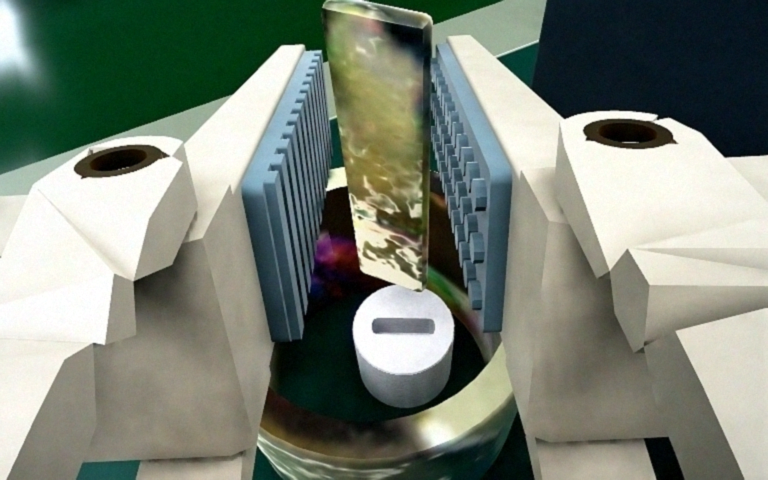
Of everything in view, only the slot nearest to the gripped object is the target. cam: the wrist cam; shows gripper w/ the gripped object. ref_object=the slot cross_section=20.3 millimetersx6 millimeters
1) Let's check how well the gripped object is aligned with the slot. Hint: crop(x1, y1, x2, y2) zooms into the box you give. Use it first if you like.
crop(240, 0, 580, 340)
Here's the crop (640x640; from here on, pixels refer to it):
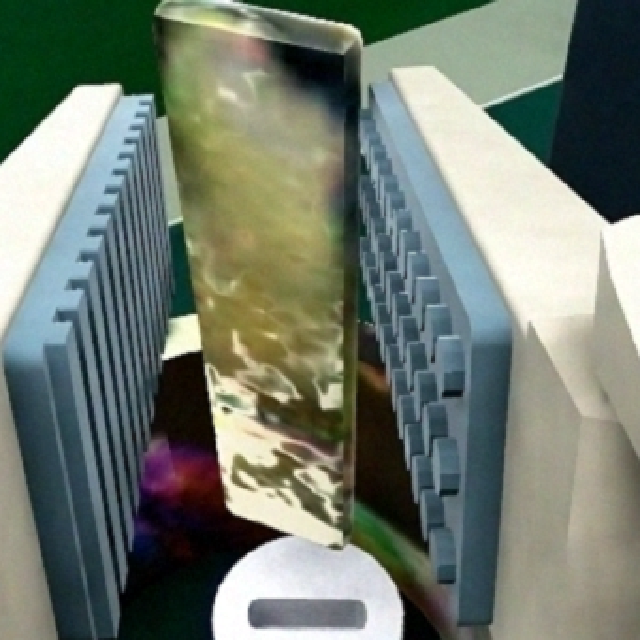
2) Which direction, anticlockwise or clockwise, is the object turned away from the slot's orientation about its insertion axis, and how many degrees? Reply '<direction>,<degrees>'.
clockwise,22
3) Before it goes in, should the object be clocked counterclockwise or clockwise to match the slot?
counterclockwise
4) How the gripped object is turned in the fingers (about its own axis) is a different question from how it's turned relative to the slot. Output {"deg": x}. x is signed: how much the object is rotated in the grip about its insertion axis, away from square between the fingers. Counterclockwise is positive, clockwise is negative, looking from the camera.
{"deg": -26}
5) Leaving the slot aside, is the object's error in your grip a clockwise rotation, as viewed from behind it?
Yes
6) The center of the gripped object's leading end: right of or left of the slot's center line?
left
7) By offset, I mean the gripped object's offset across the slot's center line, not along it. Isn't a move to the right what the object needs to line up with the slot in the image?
Yes
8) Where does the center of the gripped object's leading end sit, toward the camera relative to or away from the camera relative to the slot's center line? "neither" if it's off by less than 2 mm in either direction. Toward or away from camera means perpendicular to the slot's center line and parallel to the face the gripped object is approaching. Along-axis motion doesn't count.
neither
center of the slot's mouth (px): [307, 614]
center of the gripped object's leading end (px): [289, 522]
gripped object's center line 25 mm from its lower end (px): [282, 417]
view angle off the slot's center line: 29°
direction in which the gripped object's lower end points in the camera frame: [0.05, 0.60, 0.80]
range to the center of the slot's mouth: 18.3 cm
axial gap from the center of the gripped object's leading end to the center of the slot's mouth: 2.9 cm
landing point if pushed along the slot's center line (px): [295, 617]
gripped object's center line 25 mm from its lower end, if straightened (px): [282, 416]
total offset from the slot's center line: 0.2 cm
